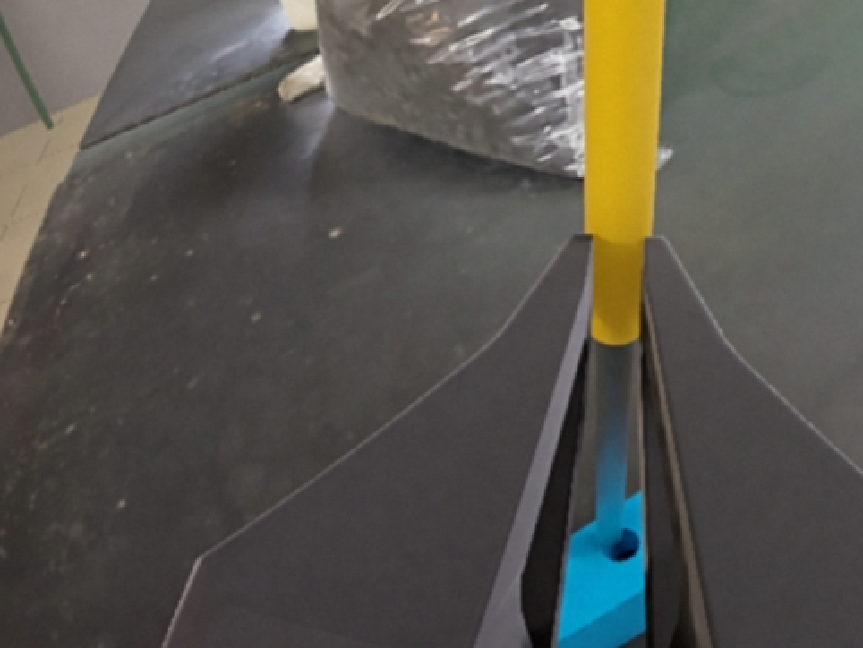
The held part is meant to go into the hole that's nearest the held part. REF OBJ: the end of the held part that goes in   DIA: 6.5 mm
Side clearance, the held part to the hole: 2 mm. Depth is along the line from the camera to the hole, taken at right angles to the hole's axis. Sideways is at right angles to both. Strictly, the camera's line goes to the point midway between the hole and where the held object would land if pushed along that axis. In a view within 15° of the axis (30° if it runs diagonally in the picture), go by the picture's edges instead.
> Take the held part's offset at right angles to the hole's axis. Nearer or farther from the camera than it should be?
farther
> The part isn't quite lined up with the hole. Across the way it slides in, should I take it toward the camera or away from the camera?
toward
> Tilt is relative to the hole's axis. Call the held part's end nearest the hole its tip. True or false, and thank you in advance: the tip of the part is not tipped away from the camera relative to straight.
False
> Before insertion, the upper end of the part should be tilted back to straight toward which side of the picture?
Left
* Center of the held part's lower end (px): (608, 536)
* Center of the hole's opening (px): (619, 544)
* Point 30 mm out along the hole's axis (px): (591, 497)
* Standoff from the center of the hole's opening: 0.8 mm
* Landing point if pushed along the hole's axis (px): (609, 537)
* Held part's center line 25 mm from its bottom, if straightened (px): (584, 497)
